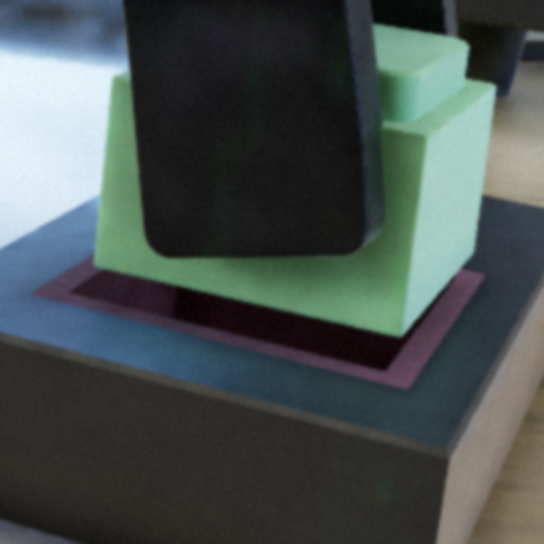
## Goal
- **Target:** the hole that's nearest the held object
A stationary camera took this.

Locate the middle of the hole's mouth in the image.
(274,283)
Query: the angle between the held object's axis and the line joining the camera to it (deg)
73
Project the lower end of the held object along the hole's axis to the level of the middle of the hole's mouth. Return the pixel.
(290,286)
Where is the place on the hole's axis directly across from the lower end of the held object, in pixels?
(277,257)
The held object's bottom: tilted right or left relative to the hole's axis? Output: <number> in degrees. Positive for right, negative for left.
1
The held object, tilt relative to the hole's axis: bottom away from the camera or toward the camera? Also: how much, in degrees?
1° toward
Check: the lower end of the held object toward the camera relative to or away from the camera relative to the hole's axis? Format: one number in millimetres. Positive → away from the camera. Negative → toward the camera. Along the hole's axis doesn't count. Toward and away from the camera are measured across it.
0
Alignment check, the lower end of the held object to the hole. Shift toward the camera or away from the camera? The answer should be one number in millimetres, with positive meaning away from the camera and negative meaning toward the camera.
0
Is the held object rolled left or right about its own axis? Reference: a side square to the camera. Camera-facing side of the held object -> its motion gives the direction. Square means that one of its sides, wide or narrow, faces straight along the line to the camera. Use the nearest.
Left
